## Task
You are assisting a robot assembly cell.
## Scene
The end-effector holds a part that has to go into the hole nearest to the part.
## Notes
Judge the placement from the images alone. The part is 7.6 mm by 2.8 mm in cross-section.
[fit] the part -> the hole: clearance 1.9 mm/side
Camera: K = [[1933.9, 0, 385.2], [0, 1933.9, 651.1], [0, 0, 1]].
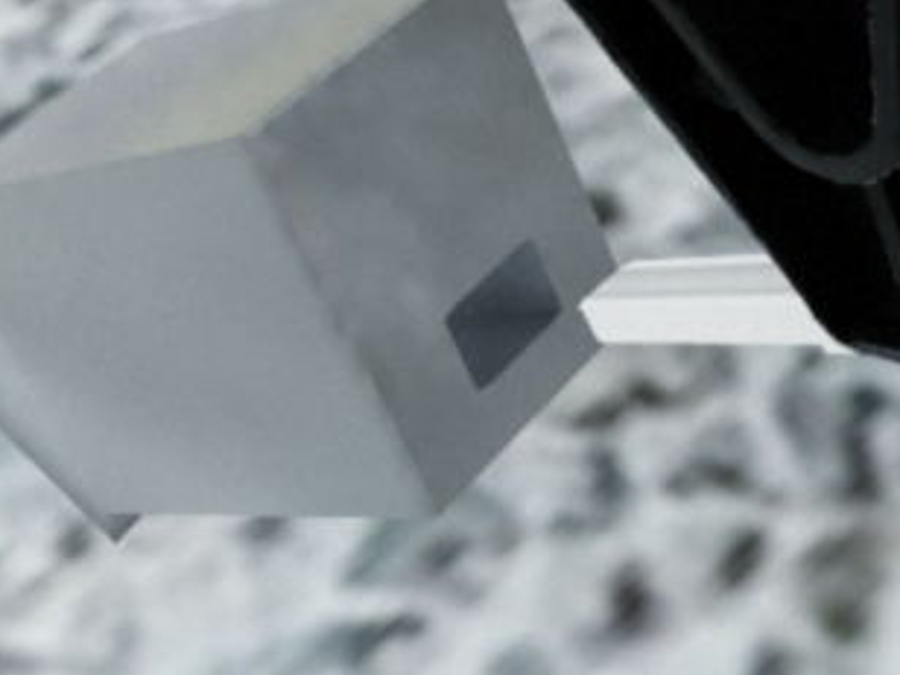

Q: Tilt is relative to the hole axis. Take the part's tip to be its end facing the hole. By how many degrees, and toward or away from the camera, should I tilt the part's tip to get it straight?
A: 14 degrees, toward the camera.
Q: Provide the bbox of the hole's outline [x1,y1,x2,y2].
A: [442, 234, 563, 395]
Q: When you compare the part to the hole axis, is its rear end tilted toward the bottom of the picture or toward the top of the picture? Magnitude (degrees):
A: 2° down
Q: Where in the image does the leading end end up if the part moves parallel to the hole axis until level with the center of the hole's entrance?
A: (478, 313)
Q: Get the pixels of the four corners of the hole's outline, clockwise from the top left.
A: (442, 317), (530, 234), (563, 310), (479, 395)
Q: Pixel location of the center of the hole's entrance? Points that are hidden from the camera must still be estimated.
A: (505, 314)
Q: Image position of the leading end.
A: (610, 301)
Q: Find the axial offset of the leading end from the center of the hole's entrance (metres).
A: 0.0124
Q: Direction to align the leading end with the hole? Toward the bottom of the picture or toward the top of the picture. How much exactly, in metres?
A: 0.0002 m down
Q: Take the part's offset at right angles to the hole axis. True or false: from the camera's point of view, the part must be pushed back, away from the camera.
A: True
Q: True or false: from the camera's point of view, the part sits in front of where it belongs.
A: True
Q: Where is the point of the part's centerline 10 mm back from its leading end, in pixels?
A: (704, 299)
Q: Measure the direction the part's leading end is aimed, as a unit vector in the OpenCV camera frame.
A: [-0.50, -0.14, 0.85]
